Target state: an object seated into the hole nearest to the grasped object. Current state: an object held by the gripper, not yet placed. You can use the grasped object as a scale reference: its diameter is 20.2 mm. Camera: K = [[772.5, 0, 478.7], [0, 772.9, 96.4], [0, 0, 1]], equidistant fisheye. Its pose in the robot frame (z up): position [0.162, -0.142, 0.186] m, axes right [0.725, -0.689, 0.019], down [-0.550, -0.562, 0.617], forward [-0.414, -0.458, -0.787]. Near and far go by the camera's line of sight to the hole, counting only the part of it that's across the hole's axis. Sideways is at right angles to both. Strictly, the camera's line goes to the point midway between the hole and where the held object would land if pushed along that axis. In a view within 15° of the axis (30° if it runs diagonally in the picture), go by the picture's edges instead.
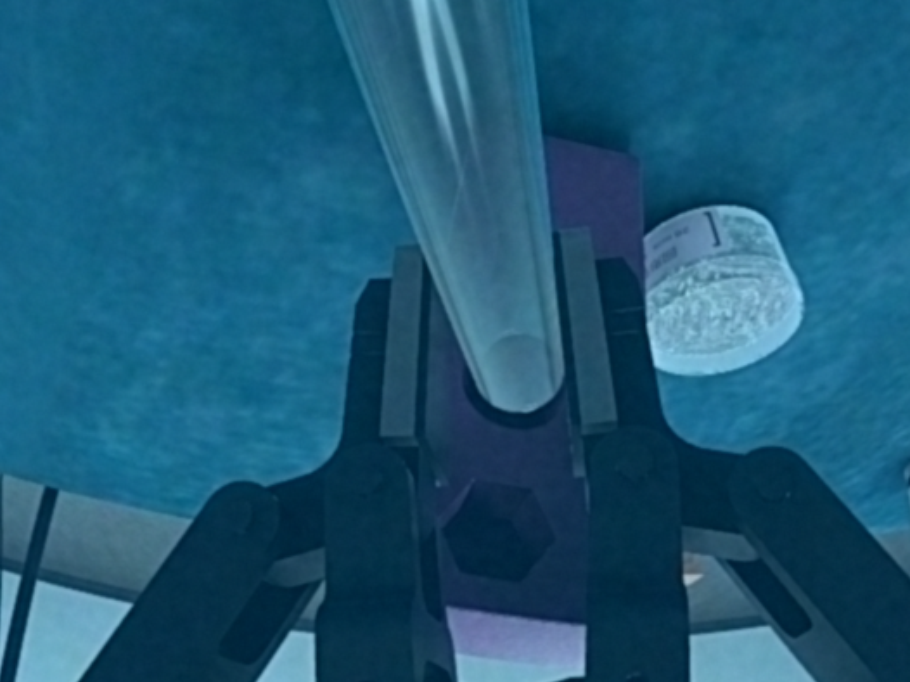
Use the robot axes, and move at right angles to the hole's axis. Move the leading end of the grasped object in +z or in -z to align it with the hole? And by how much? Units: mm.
-z, 0.4 mm

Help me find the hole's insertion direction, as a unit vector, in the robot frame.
[-0.81, -0.58, 0.00]

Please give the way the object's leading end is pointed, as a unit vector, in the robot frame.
[-0.57, -0.79, -0.21]

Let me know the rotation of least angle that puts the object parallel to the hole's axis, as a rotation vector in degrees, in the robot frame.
[-7, 10, -18]

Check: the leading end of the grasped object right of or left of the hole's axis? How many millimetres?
left, 0.2 mm

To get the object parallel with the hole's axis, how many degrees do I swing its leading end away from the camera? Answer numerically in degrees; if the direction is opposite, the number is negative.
-19
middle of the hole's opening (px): [515, 381]
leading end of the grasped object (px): [519, 370]
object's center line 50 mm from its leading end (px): [495, 273]
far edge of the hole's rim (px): [532, 342]
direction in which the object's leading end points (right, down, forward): [0.12, 0.63, 0.76]
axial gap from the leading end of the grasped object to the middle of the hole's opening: 5.6 mm
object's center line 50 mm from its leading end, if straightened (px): [582, 223]
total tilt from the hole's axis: 22 degrees
